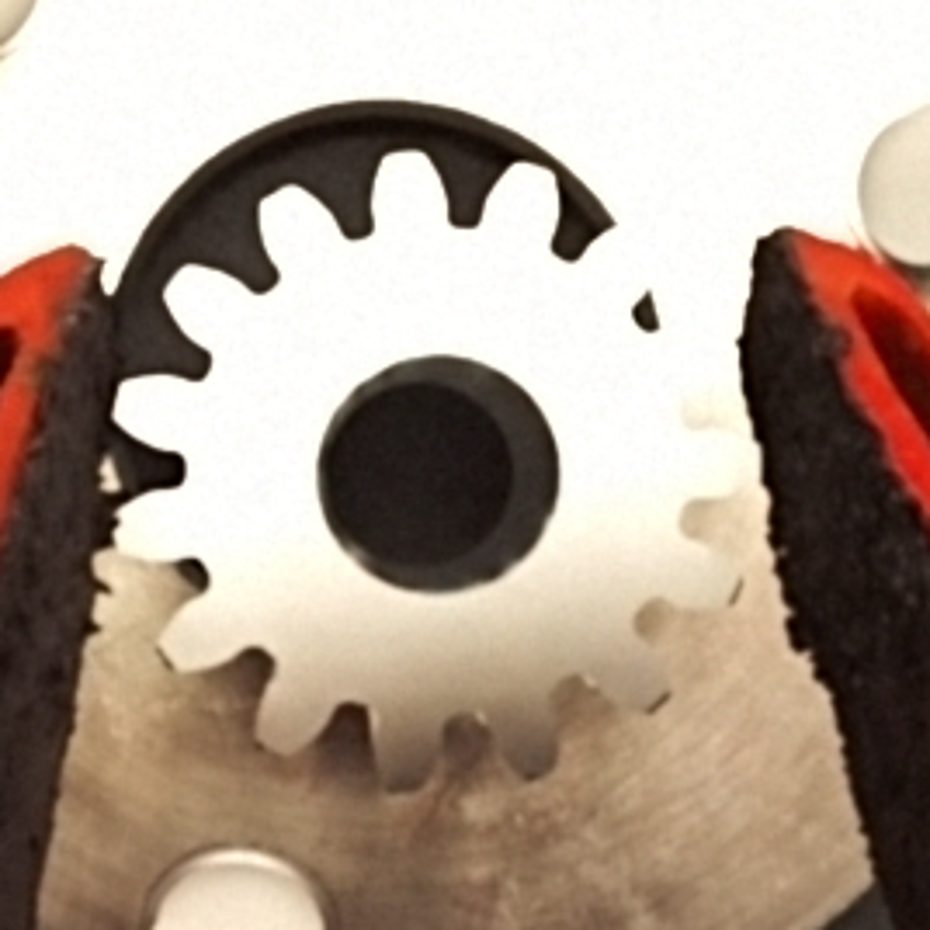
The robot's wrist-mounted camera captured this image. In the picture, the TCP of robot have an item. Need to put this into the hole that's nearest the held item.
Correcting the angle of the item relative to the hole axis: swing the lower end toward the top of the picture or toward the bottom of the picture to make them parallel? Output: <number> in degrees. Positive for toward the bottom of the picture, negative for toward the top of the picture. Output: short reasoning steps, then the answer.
Lower end at (418, 474)
20 mm back along its center line: (433, 473)
If it were straight, that would be at (435, 485)
The difference has a component of 11.5 px toward the top of the picture
At about 14.66 px/mm, that's 11.5 / 14.66 = 0.8 mm
Its rear end leans asin(0.8 / 20) = 2° that way, so its lower end points toward the bottom of the picture
Answer: -2

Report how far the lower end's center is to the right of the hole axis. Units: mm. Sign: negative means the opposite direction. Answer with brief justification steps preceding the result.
Lower end at (418, 474), hole at (384, 372)
Gap along the axis ≈ 11.4 mm
Pushed straight in, it lands at (411, 469)
Its miss has a component of 26.9 px to the right
Scale that way ≈ 11.34 px/mm
Offset = 26.9 / 11.34 = 2.4 mm
Answer: +2.4

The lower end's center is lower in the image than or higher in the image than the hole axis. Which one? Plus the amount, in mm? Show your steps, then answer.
Lower end at (418, 474), hole at (384, 372)
Gap along the axis ≈ 11.4 mm
Pushed straight in, it lands at (411, 469)
Its miss has a component of 97.2 px toward the bottom of the picture
Scale that way ≈ 11.13 px/mm
Offset = 97.2 / 11.13 = 8.7 mm
Answer: Lower, 8.7 mm
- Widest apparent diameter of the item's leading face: 522 px
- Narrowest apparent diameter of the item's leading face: 506 px
